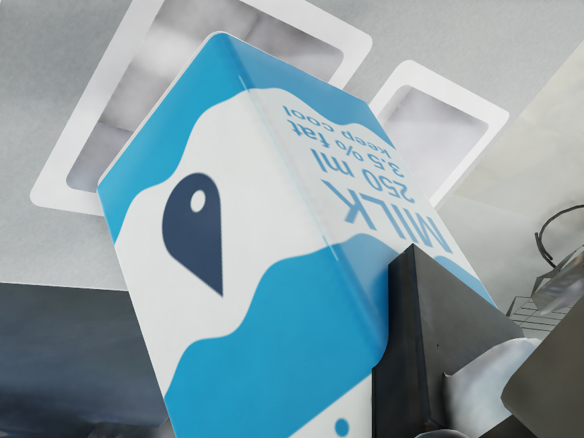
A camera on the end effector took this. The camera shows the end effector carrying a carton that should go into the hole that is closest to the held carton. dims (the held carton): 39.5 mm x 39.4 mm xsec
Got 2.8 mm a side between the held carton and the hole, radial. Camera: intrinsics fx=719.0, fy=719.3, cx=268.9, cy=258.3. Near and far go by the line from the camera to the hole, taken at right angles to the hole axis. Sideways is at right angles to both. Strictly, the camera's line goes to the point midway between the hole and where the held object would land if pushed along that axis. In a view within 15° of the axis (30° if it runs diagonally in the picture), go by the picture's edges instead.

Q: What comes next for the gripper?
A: Swing the carton's rear end 10° right, pivoting on its leading end. Then slide it straight in.
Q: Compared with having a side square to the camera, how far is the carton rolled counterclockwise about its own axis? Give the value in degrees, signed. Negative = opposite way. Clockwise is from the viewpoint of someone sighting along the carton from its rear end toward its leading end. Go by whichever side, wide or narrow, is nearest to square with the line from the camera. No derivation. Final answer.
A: +34
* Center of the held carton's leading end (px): (229,138)
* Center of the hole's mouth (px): (212,116)
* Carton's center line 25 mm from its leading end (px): (277,238)
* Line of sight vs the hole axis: 46°
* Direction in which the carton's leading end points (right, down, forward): [-0.36, -0.77, 0.53]
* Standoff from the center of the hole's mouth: 7.4 mm
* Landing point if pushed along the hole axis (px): (212,116)
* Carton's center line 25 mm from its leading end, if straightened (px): (298,224)
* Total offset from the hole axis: 0.1 mm
